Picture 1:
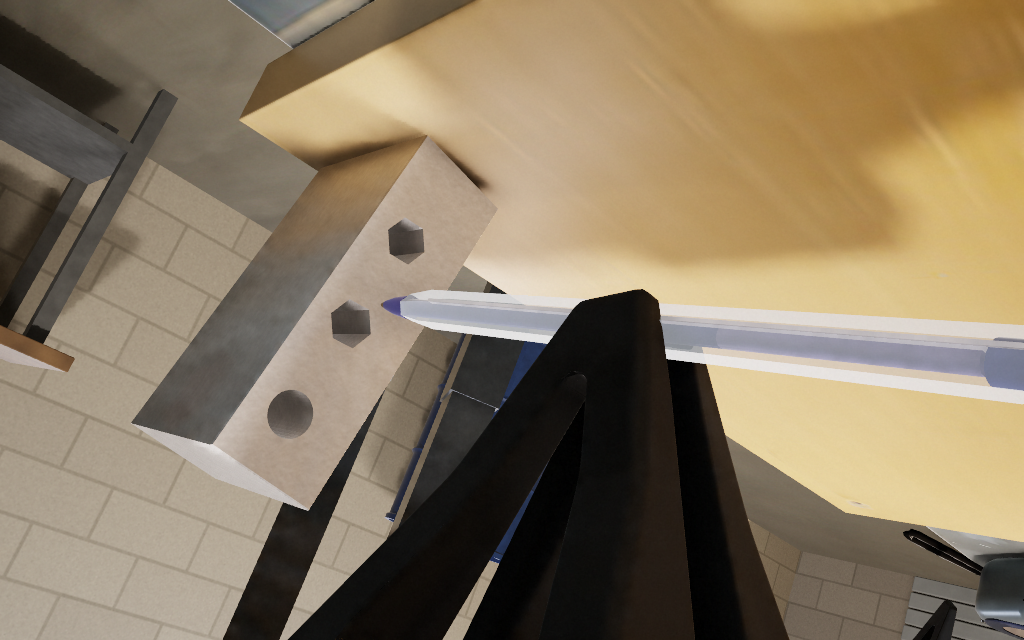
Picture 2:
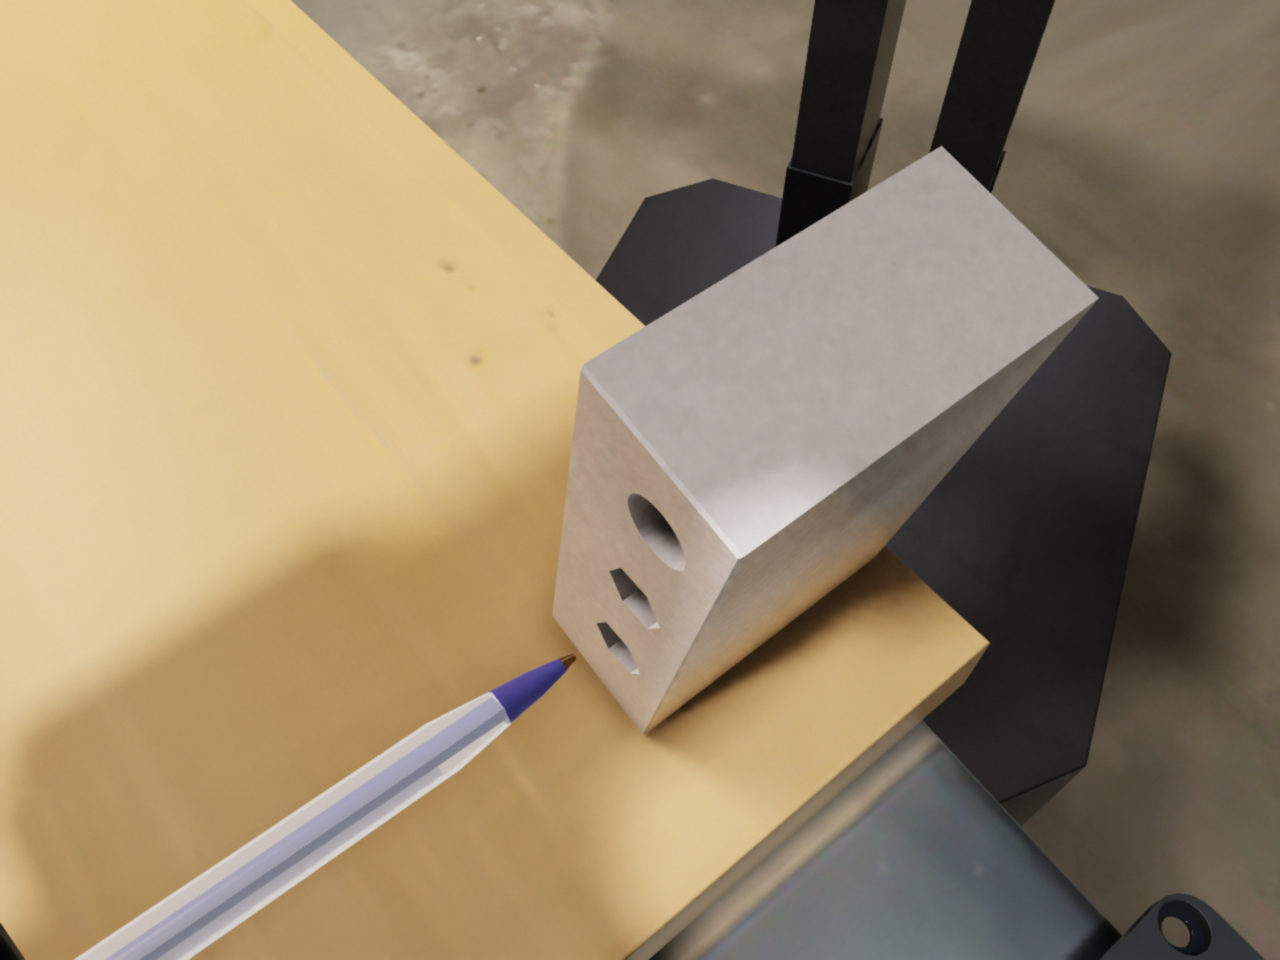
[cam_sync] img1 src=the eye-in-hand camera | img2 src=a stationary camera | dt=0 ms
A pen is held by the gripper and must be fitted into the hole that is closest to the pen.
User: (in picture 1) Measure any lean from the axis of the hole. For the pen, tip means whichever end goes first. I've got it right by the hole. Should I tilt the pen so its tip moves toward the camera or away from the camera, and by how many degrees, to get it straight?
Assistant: Tip toward the camera, 3°
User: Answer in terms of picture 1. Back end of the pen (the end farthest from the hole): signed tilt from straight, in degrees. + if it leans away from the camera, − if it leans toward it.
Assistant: -3°
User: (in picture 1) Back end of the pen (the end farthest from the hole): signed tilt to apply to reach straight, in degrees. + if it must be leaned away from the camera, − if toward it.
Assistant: 3°
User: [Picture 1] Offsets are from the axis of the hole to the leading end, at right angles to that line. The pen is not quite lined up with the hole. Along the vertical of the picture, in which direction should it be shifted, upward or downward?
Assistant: Downward
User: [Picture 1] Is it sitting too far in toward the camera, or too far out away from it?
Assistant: Too far out away from it
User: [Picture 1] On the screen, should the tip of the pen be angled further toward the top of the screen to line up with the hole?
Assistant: No
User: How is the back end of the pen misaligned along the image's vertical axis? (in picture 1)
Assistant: Tilted down
